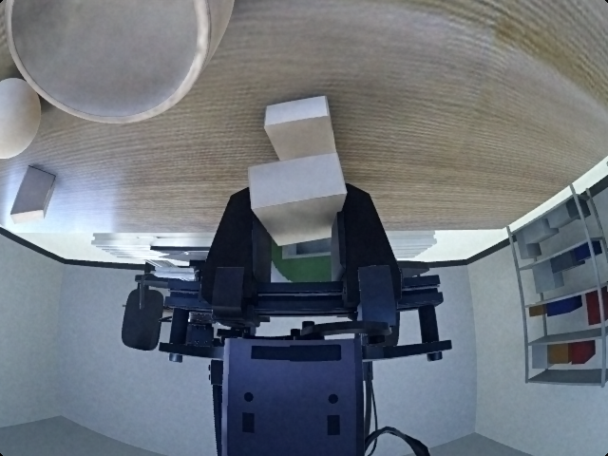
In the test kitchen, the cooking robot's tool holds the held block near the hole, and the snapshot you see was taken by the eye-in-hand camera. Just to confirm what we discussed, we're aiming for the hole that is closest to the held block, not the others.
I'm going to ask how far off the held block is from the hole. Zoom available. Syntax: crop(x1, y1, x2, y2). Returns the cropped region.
crop(230, 150, 380, 300)
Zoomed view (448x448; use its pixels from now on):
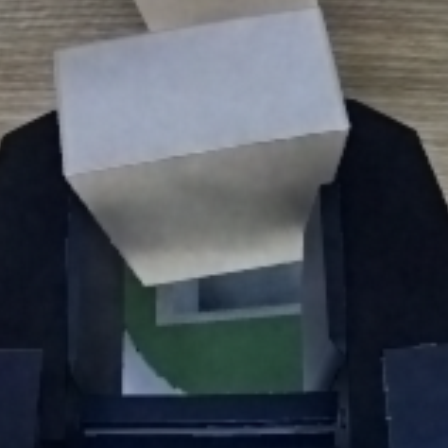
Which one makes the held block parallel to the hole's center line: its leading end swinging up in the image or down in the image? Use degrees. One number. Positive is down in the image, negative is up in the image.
7
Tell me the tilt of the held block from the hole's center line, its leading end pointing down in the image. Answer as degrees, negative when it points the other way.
-7
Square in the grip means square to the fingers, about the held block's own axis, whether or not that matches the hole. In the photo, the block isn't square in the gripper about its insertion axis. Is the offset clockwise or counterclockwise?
Counterclockwise
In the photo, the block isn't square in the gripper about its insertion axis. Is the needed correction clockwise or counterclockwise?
Clockwise
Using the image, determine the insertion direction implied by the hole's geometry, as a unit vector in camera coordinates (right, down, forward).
[0.24, 0.35, 0.91]
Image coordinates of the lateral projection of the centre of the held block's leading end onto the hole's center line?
(223, 231)
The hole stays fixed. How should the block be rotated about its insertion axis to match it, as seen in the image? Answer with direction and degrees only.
clockwise 7 degrees
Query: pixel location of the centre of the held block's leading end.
(220, 232)
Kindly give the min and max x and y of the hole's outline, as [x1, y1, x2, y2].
[173, 222, 327, 314]
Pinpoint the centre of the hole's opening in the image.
(247, 268)
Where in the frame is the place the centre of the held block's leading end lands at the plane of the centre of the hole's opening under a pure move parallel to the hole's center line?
(245, 268)
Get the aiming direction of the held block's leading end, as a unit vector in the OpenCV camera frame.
[0.05, 0.25, 0.97]
